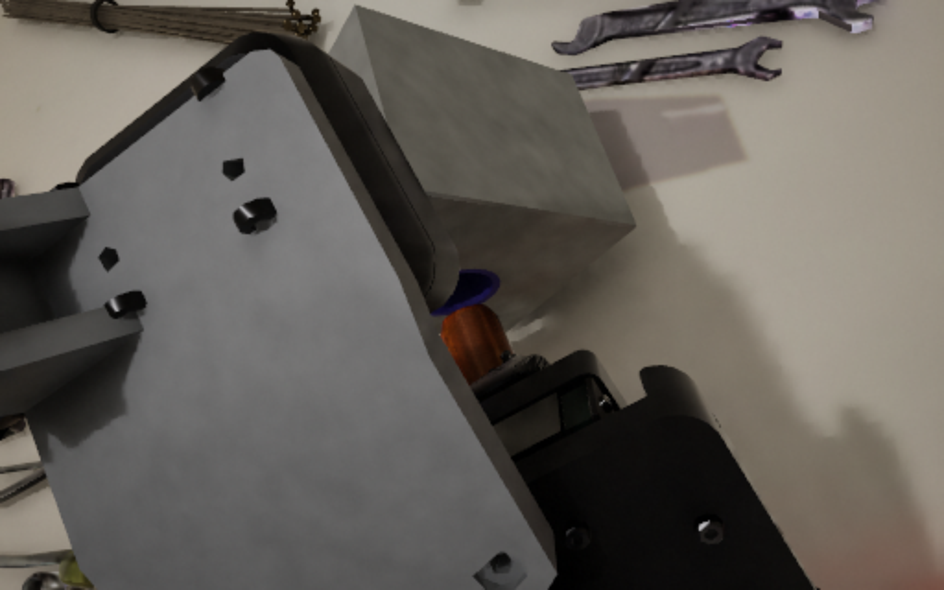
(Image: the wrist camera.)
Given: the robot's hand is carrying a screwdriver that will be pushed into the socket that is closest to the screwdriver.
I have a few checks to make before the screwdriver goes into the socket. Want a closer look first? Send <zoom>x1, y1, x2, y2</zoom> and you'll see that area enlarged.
<zoom>360, 230, 550, 420</zoom>
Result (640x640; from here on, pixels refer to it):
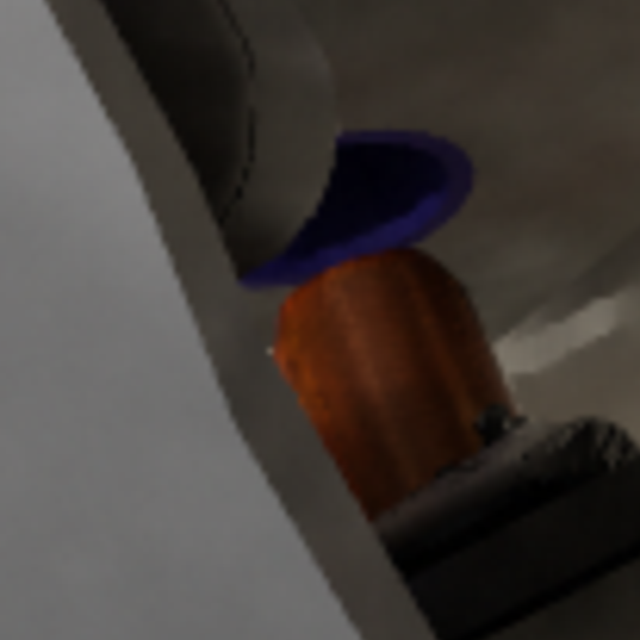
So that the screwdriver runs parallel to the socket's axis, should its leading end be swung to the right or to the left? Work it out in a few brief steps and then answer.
Leading end at [355, 293]
10 mm back along its center line: [399, 394]
If it were straight, that would be at [386, 399]
The difference has a component of 13.7 px to the right
At about 12.03 px/mm, that's 13.7 / 12.03 = 1.1 mm
Its rear end leans asin(1.1 / 10) = 6° that way, so its leading end points to the left
Final answer: right
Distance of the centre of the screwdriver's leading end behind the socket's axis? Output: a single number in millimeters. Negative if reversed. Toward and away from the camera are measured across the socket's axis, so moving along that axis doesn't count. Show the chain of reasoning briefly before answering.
Leading end at [355, 293], socket at [318, 213]
Gap along the axis ≈ 6.2 mm
Pushed straight in, it lands at [337, 230]
Its miss has a component of 21.4 px away from the viewer
Scale that way ≈ 5.06 px/mm
Offset = 21.4 / 5.06 = 4.2 mm
Final answer: 4.2
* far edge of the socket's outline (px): [334, 268]
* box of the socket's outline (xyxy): [182, 142, 452, 278]
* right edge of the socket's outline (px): [453, 174]
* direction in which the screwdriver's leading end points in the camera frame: [-0.36, -0.83, 0.42]
